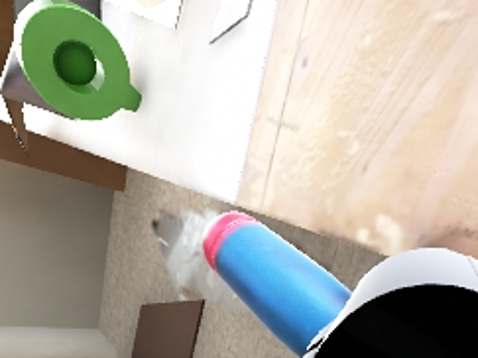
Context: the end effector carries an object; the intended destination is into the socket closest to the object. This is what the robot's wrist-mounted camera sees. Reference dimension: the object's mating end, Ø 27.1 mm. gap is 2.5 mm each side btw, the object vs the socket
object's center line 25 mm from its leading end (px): [261, 269]
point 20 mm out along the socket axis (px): [86, 76]
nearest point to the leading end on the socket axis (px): [233, 238]
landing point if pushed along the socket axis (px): [72, 64]
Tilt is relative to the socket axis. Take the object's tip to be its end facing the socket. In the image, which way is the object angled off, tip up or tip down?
Tip up
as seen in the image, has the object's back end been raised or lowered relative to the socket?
it's been lowered.
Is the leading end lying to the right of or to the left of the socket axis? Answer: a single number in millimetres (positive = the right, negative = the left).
-3.5
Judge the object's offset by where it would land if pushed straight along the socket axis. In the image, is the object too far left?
Yes
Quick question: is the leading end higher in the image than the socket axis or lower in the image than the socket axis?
higher
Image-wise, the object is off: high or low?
High
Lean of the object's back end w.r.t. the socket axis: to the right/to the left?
right
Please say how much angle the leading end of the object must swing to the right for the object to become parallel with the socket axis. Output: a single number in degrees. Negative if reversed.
8
